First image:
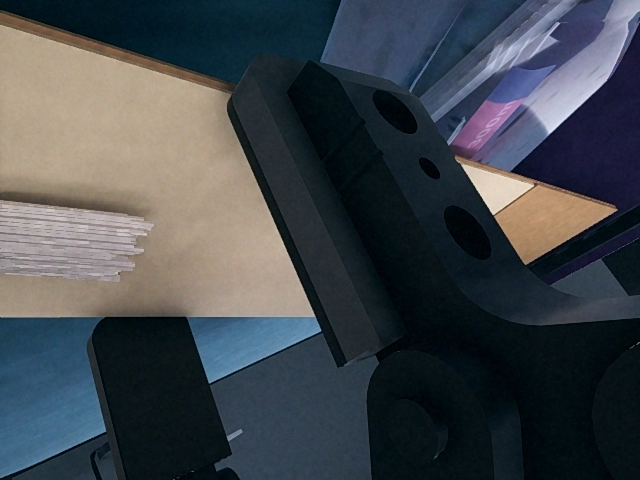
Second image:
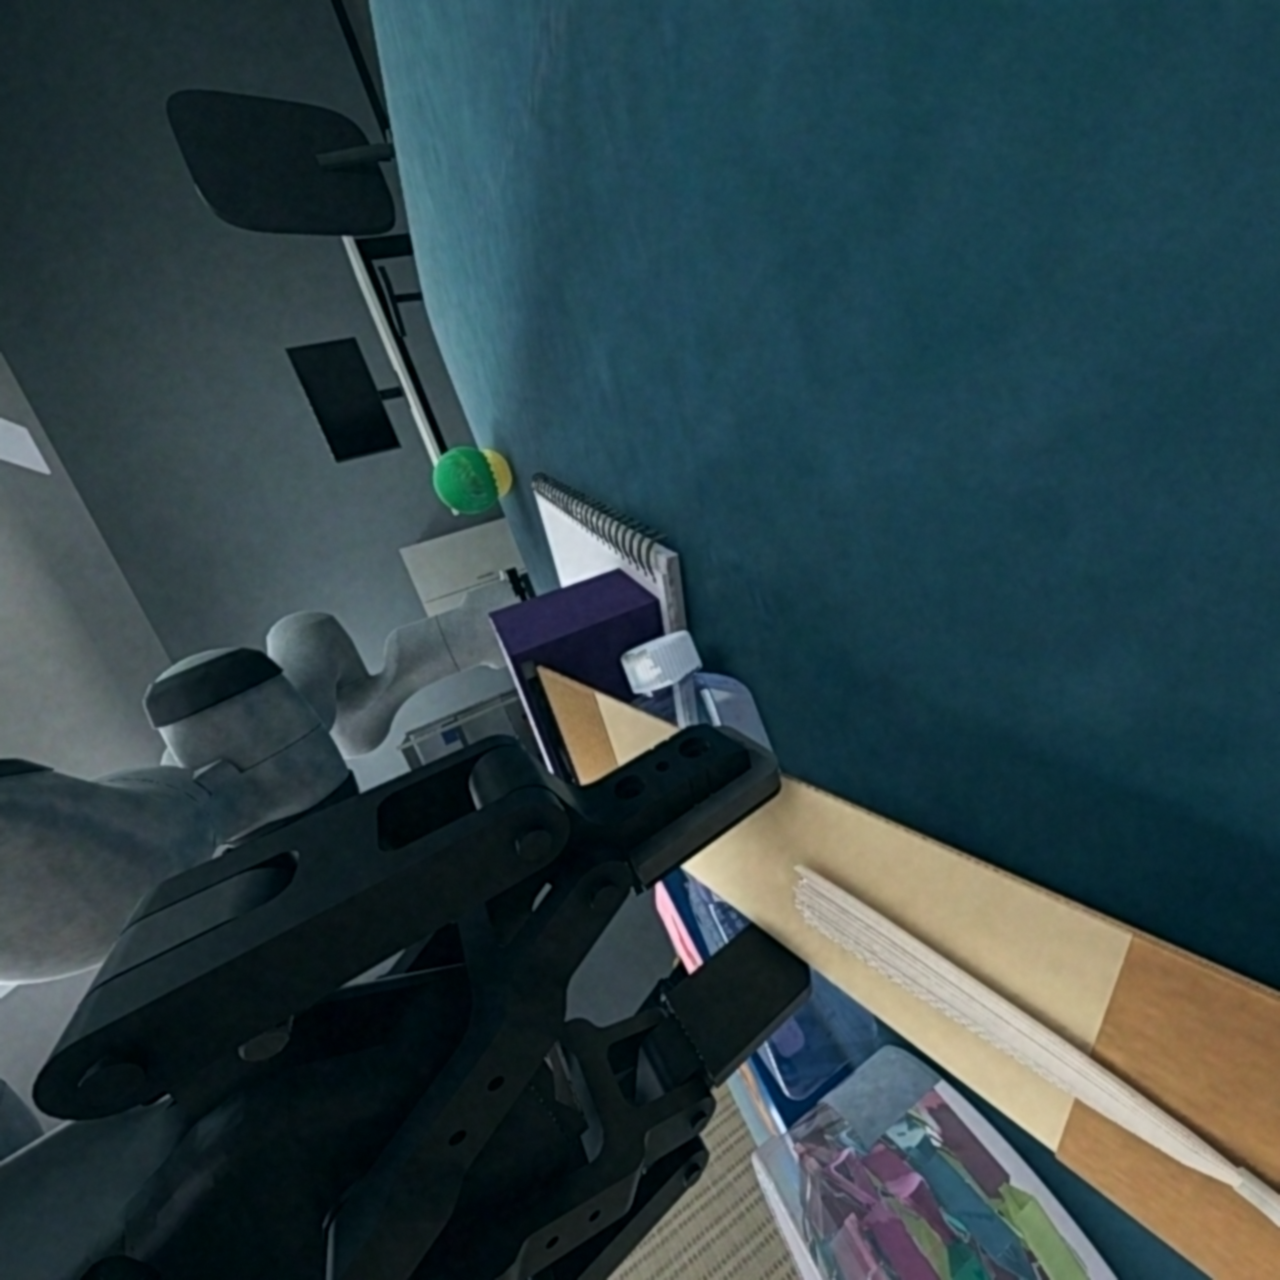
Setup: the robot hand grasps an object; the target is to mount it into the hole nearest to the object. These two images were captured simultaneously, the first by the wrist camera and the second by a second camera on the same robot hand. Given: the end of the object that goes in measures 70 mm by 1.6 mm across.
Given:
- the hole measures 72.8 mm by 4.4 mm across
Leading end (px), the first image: x=514, y=269
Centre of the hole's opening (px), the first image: x=553, y=262
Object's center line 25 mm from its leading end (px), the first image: x=467, y=264
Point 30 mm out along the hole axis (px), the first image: x=533, y=271
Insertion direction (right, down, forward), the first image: [0.58, -0.05, 0.81]
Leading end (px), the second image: x=563, y=733
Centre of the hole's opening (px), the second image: x=553, y=738
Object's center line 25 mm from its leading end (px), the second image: x=595, y=754
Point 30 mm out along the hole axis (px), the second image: x=575, y=782
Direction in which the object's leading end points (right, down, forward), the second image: [-0.64, -0.18, 0.75]
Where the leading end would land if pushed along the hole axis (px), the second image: x=556, y=720
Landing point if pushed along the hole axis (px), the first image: x=521, y=266
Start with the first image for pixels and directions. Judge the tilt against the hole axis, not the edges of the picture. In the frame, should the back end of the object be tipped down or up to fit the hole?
down
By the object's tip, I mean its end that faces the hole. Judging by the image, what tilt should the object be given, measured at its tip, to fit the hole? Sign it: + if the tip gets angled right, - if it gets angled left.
-17°
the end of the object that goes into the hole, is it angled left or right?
right
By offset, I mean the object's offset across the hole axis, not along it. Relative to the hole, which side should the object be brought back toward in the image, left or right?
Right
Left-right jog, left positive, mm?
-9.7 mm
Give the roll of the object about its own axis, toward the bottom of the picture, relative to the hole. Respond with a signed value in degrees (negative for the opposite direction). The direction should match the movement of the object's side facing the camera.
1
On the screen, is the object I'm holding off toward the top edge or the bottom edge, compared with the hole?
bottom
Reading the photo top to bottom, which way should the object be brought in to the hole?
Toward the top
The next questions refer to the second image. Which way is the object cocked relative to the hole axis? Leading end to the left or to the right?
Left
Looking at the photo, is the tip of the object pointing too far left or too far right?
It's pointing too far left.
